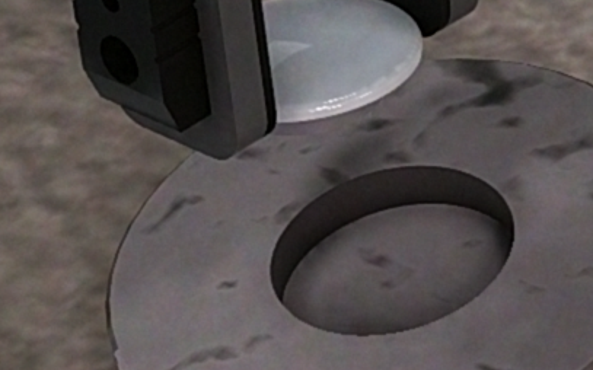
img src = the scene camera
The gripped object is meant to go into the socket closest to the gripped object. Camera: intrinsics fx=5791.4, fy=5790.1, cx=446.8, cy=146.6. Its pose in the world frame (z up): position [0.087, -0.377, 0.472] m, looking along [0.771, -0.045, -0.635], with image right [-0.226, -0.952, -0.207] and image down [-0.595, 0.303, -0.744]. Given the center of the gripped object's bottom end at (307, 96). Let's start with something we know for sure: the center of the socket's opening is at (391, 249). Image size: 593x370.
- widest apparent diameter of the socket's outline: 250 px
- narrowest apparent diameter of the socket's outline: 161 px
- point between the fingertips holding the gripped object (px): (293, 18)
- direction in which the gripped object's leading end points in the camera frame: [0.12, 0.86, 0.49]
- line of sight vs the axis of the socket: 49.8°
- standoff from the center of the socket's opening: 15.3 mm
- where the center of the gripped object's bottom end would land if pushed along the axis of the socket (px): (335, 189)
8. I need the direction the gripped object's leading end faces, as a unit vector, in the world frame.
[-0.17, 0.12, -0.98]
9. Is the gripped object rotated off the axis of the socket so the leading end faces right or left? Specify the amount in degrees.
6.7° left
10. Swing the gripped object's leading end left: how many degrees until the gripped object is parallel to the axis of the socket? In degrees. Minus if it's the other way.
-6.7
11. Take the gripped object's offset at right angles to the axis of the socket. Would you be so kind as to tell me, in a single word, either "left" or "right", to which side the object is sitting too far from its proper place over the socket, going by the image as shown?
left
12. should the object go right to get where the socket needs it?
yes
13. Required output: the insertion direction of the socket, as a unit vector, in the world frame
[0.00, 0.00, -1.00]
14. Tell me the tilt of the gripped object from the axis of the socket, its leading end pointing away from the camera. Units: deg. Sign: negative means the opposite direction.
-10.0
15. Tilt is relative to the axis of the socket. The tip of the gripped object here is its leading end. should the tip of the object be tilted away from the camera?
yes
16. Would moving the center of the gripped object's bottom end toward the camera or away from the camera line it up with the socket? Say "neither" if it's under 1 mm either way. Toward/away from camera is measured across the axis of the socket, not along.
toward
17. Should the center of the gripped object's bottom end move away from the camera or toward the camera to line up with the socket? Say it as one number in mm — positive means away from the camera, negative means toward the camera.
-14.0
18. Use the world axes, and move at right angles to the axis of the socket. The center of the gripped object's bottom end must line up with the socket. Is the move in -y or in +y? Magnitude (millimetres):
4.1 mm -y
